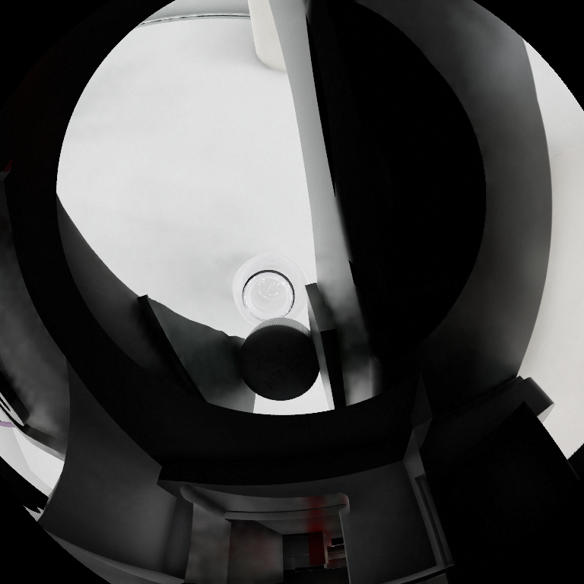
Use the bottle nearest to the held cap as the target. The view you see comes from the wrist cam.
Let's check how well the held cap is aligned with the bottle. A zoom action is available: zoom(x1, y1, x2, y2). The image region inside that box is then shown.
zoom(160, 230, 370, 440)
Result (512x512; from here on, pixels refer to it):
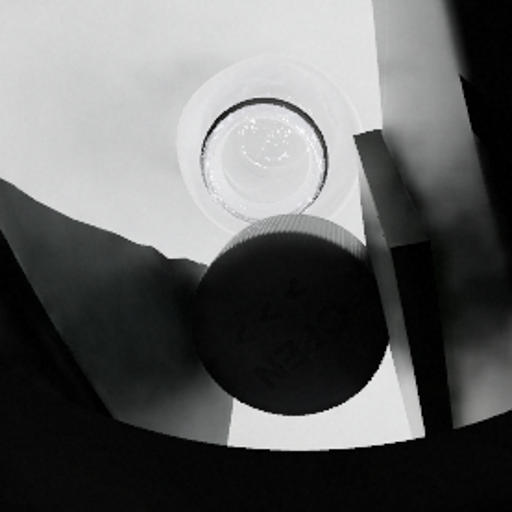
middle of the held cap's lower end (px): (295, 301)
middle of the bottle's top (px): (262, 169)
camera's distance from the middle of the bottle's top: 12.3 cm
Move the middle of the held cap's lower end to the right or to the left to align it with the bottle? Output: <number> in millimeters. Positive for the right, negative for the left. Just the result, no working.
-6
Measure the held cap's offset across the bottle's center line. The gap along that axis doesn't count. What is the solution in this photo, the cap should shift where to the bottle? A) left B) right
A
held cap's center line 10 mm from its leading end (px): (290, 322)
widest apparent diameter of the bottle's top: 116 px
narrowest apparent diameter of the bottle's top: 113 px
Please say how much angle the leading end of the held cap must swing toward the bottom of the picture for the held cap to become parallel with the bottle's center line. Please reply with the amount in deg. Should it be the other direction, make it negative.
-1
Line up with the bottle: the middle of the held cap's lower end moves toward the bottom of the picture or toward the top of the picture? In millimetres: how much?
up, 18 mm
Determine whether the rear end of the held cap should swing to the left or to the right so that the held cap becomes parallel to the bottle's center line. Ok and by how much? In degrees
right, 6 degrees
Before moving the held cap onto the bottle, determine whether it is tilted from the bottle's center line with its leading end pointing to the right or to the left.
right
